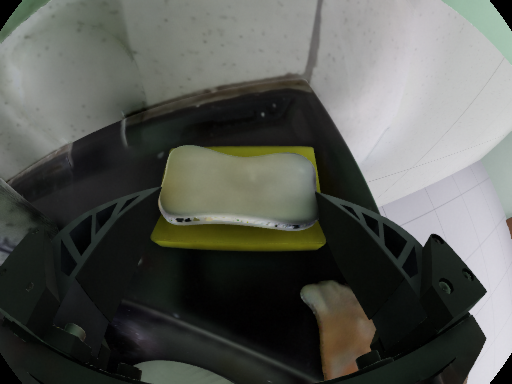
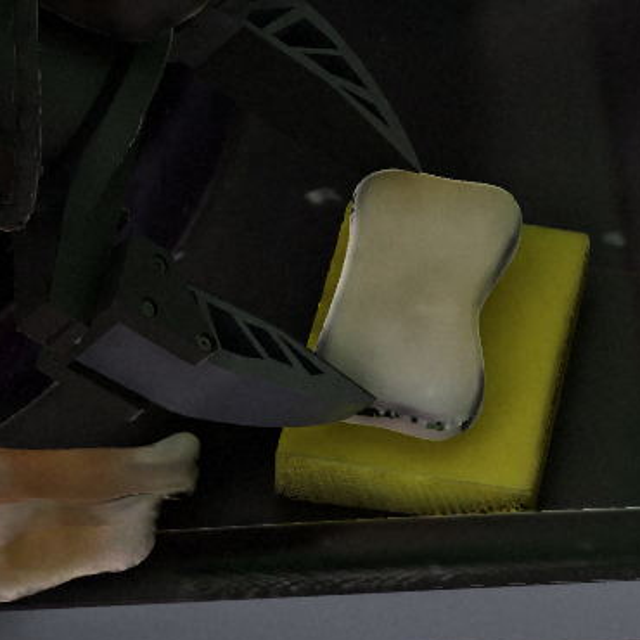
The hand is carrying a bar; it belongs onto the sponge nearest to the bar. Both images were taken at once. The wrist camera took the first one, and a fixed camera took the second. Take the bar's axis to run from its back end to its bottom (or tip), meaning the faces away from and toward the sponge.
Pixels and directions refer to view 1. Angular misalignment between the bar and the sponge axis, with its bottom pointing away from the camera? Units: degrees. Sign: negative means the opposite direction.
-3.5

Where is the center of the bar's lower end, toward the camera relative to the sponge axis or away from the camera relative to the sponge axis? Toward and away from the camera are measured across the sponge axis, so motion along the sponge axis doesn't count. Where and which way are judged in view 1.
Toward

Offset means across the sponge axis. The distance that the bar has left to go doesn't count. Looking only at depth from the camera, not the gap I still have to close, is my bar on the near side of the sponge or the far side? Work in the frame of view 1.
It's on the near side.

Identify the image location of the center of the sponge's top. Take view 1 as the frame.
[237, 189]

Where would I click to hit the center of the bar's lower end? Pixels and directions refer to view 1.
[241, 192]

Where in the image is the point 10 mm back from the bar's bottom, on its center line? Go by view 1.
[242, 183]

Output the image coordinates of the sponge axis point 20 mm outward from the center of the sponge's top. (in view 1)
[234, 172]

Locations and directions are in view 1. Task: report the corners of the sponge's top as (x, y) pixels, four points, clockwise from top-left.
[168, 146], [313, 145], [327, 244], [148, 241]

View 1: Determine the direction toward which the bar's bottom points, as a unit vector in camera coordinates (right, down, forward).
[-0.11, 0.50, 0.86]

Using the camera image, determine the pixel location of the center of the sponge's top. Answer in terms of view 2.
[437, 339]

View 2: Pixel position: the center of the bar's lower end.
[413, 321]

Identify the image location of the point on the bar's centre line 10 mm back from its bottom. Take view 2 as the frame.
[416, 297]

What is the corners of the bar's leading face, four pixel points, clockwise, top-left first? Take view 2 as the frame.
[362, 196], [518, 225], [466, 449], [306, 419]

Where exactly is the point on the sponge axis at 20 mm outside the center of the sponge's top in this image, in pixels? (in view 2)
[439, 286]

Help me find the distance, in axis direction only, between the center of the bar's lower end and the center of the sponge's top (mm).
8.9

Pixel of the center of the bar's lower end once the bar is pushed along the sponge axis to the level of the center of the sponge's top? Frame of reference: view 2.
[413, 344]

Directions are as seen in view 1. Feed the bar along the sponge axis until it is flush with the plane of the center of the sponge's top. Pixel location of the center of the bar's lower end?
[242, 198]

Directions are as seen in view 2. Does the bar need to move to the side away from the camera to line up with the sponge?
Yes

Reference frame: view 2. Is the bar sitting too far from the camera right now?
No

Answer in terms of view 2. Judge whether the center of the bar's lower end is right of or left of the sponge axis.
Left

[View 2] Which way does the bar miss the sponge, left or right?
left
